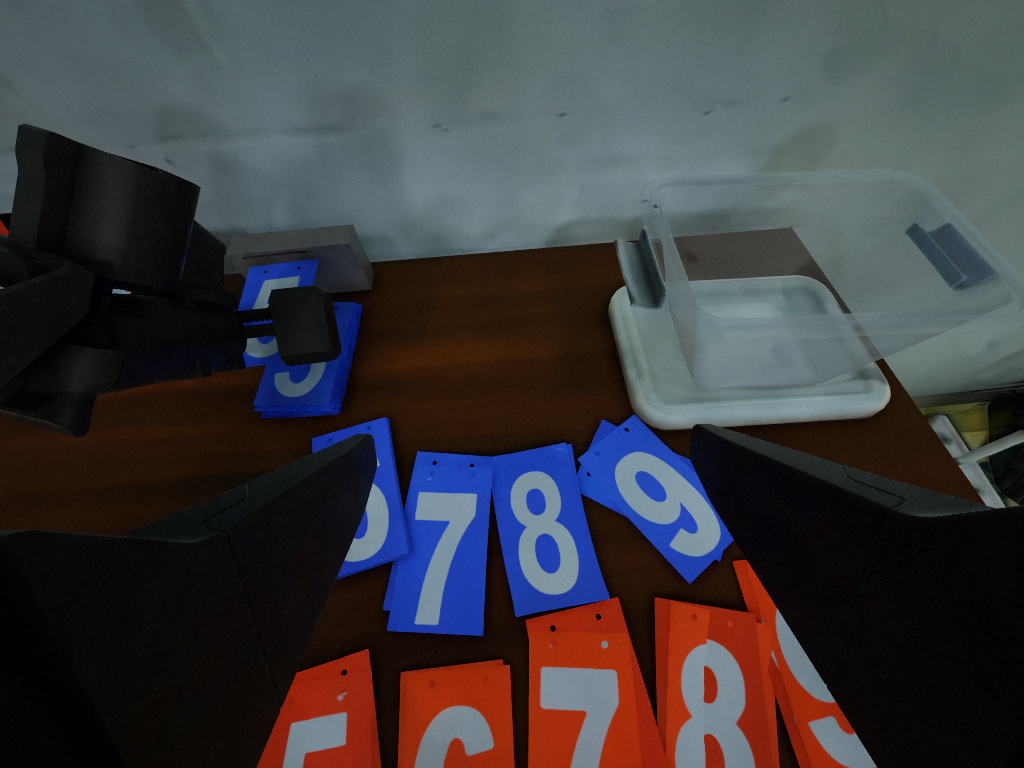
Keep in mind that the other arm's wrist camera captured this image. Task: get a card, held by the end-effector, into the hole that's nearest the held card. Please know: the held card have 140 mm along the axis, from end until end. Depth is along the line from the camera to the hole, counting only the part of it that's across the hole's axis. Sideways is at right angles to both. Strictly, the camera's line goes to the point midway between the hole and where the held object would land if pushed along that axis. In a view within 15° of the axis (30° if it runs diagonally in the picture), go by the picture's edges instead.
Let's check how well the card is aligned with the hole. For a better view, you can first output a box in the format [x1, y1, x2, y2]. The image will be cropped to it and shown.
[190, 220, 370, 400]
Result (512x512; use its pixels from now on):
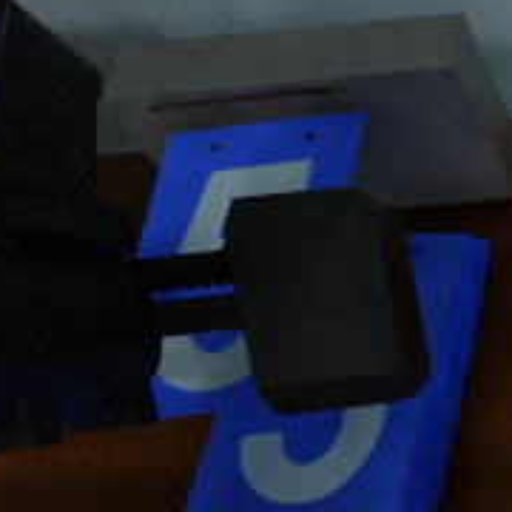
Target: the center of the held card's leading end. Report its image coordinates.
[266, 121]
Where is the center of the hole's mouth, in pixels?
[247, 97]
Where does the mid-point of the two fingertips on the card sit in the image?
[227, 323]
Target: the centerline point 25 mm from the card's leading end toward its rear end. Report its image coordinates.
[257, 166]
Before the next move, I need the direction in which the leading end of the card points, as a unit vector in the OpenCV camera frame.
[-0.14, -0.86, 0.50]
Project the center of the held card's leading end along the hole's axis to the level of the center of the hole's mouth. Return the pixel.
[272, 101]
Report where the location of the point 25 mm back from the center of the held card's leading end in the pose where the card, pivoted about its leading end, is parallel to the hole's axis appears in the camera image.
[253, 166]
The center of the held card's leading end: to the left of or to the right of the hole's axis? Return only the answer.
right
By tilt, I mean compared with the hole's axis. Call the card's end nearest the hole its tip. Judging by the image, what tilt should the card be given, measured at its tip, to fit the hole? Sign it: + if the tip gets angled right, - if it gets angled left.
3°
